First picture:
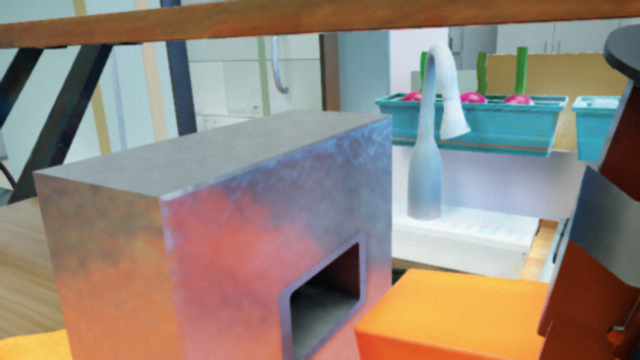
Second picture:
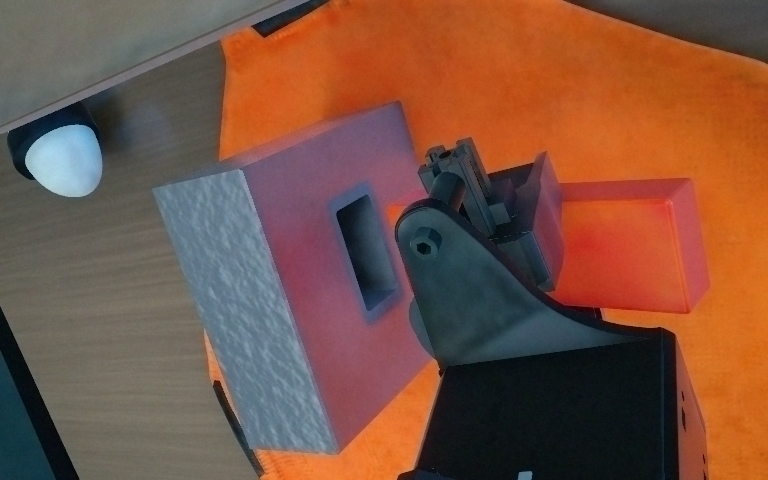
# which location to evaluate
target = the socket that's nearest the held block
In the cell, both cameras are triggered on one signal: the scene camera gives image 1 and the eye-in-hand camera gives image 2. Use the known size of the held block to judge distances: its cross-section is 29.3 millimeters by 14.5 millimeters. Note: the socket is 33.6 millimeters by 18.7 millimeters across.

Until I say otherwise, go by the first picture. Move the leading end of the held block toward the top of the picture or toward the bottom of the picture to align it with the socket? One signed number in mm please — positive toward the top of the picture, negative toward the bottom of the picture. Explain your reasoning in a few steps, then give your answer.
Leading end at (387, 320), socket at (329, 297)
Gap along the axis ≈ 15.7 mm
Pushed straight in, it lands at (331, 304)
Its miss has a component of 5.6 px toward the bottom of the picture
Scale that way ≈ 3.98 px/mm
Offset = 5.6 / 3.98 = 1.4 mm
So: 1.4
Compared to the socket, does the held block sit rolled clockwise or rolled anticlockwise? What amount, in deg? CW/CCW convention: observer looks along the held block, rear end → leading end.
3° anticlockwise
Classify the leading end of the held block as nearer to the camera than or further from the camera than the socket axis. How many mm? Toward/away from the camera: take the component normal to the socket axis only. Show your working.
The first picture: leading end at (387, 320), socket at (329, 297)
The second picture: leading end at (411, 241), socket at (367, 252)
Let g be the gap along the axis, d the offset away from the first picture's camera, and s the offset downward in the first picture
s ≈ 1.4 mm
In the first picture it looks 15.0 mm out along the axis: 0.89 g + 0.46 d = 15.0
In the second picture it looks -1.6 mm across the axis (down is positive): -0.96 d + 0.3 s = -1.6
Solving: g = 15.8 mm, d = 2.1 mm
So: 2.1 mm further
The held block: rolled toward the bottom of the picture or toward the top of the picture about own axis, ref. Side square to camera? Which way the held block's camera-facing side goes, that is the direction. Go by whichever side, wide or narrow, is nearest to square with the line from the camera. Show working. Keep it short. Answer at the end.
Across its leading end, its midline runs from (382, 293) to (392, 346)
Square to the camera, that would run from (391, 290) to (383, 351)
So it's rolled about 36° toward the bottom of the picture
So: Down
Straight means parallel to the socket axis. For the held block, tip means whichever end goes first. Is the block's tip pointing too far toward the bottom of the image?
Yes
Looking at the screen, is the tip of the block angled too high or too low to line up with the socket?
Too low
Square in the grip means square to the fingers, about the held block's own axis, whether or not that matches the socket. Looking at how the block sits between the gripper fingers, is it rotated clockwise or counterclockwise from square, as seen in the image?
Clockwise
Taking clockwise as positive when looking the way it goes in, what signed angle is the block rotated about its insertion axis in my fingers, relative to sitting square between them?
13°
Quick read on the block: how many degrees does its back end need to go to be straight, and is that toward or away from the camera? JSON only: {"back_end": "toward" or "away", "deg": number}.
{"back_end": "away", "deg": 8}
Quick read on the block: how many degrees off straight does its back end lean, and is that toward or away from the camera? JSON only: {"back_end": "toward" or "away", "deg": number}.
{"back_end": "toward", "deg": 8}
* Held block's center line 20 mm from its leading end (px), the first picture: (468, 335)
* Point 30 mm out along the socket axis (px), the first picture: (444, 330)
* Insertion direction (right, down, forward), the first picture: [-0.85, -0.12, 0.52]
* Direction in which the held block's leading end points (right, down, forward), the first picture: [-0.80, 0.02, 0.60]
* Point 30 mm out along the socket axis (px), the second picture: (448, 242)
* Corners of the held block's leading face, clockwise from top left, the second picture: (383, 206), (413, 188), (437, 274), (410, 294)
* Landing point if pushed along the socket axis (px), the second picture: (371, 246)
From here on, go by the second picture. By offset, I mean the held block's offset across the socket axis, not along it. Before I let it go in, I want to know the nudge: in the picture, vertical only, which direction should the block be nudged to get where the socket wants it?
Down
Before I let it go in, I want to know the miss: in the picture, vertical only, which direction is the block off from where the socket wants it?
Up
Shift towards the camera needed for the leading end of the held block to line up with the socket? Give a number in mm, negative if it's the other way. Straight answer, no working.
2.0
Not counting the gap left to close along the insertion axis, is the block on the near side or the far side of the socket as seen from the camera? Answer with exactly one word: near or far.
far
